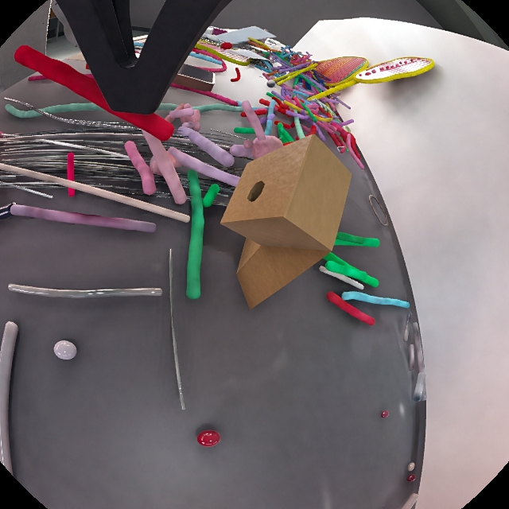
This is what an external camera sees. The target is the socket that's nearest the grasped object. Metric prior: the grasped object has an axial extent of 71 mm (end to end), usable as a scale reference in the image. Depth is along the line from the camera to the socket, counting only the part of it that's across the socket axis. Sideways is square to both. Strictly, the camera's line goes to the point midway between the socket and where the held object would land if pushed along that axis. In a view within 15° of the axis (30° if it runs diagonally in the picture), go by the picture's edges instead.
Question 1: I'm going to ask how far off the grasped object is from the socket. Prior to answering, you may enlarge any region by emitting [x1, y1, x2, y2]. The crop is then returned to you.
[80, 70, 310, 300]
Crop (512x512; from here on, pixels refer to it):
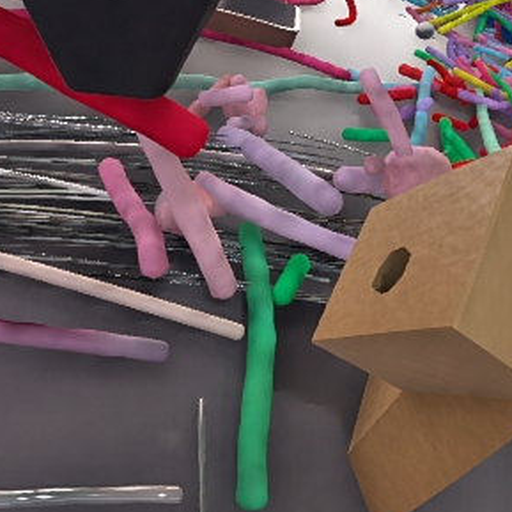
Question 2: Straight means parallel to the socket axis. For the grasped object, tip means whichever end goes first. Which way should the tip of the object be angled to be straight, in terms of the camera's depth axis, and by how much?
Toward the camera, 2.6°
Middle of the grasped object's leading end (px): (204, 146)
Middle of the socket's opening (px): (390, 270)
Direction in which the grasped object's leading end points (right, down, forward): [0.71, 0.40, 0.58]
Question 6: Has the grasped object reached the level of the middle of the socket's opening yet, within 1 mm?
No
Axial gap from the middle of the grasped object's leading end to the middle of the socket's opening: 34.5 mm
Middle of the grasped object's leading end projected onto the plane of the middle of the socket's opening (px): (391, 262)
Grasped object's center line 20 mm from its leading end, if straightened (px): (87, 84)
